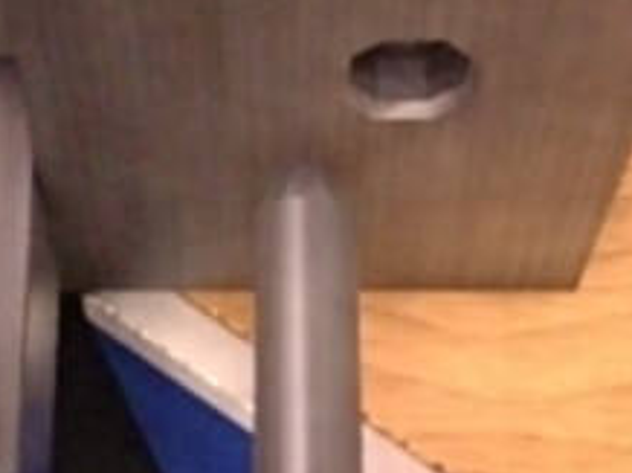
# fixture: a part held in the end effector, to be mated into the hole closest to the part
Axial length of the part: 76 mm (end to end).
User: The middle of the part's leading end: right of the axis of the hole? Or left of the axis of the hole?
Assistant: left

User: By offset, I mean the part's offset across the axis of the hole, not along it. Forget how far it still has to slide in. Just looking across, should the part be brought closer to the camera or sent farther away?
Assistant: closer

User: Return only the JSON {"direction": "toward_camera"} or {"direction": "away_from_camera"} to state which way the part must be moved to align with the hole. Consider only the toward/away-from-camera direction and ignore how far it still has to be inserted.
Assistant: {"direction": "toward_camera"}

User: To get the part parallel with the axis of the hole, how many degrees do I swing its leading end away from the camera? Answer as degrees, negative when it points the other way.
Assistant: -5
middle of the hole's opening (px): (409, 79)
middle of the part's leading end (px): (304, 173)
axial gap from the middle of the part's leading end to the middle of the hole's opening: 3.0 mm
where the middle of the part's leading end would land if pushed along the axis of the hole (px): (304, 142)
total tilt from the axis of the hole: 5°
